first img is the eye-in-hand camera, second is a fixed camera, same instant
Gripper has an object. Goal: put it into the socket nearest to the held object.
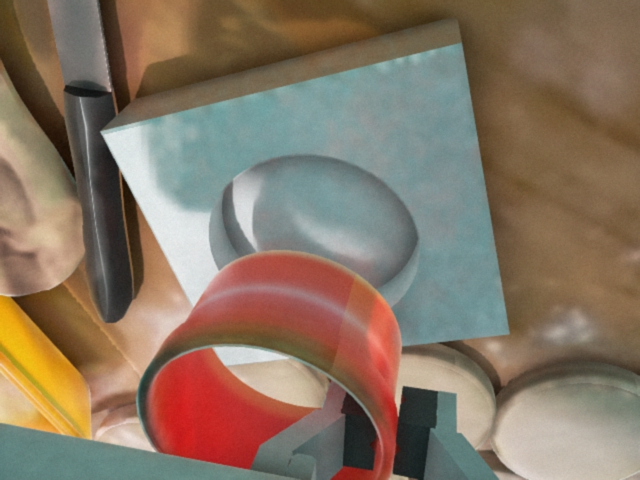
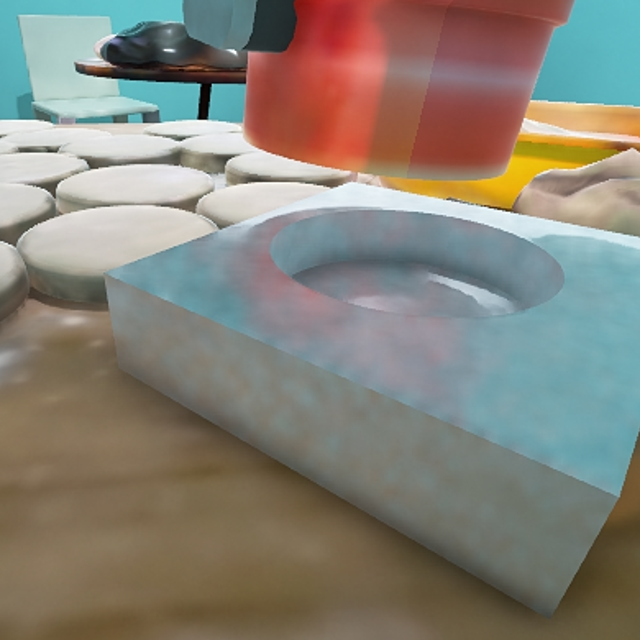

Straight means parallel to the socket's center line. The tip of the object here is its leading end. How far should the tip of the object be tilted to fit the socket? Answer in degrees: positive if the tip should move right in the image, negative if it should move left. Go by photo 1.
-5°
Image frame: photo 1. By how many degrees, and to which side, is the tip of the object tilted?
5° to the right
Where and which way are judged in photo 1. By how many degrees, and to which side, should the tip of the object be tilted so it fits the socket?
5° to the left
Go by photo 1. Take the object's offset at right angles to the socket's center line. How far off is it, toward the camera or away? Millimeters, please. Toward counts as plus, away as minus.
-18.7 mm
